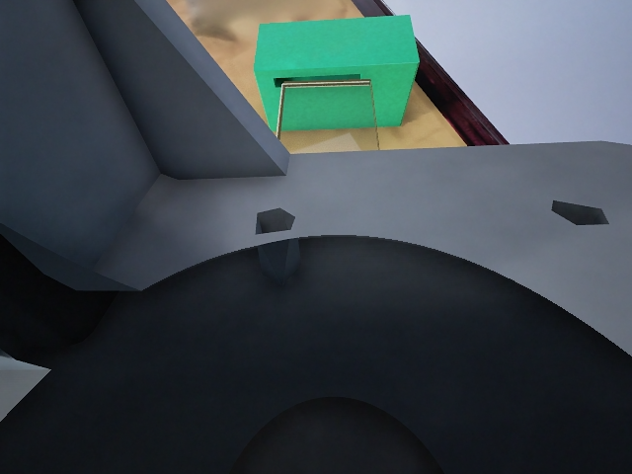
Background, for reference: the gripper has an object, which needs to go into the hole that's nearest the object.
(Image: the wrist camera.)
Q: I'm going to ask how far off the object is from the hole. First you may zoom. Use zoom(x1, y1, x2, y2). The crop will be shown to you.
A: zoom(240, 20, 420, 200)
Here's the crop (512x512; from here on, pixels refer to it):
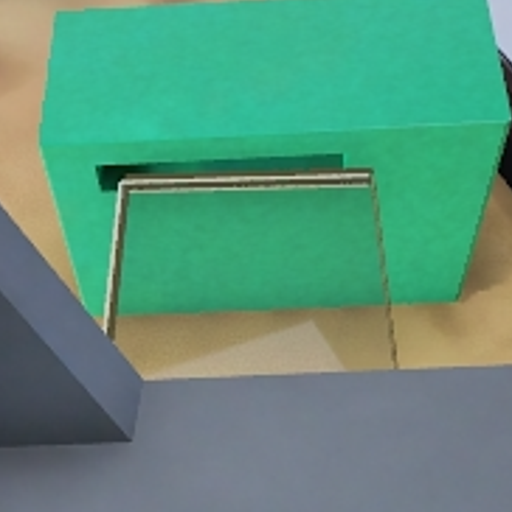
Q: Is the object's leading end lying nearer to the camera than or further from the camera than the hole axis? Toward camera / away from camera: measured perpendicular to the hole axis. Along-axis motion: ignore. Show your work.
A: Leading end at [247, 173], hole at [221, 173]
Gap along the axis ≈ 16.9 mm
Pushed straight in, it lands at [246, 117]
Its miss has a component of 54.8 px nearer to the camera
Scale that way ≈ 4.22 px/mm
Offset = 54.8 / 4.22 = 13.0 mm
Answer: Nearer
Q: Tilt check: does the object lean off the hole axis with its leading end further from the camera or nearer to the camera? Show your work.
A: Leading end at [247, 173]
30 mm back along its center line: [247, 279]
If it were straight, that would be at [249, 285]
The difference has a component of 5.8 px nearer to the camera
At about 4.09 px/mm, that's 5.8 / 4.09 = 1.4 mm
Its back end leans asin(1.4 / 30) = 3° that way, so its leading end points further from the camera
Answer: Further
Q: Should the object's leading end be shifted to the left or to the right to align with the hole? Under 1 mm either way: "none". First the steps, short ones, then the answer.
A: Leading end at [247, 173], hole at [221, 173]
Gap along the axis ≈ 16.9 mm
Pushed straight in, it lands at [246, 117]
Its miss has a component of 25.5 px to the right
Scale that way ≈ 4.57 px/mm
Offset = 25.5 / 4.57 = 5.6 mm
Answer: Left
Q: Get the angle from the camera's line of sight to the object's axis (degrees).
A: 35
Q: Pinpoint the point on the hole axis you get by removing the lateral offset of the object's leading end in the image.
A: [221, 227]
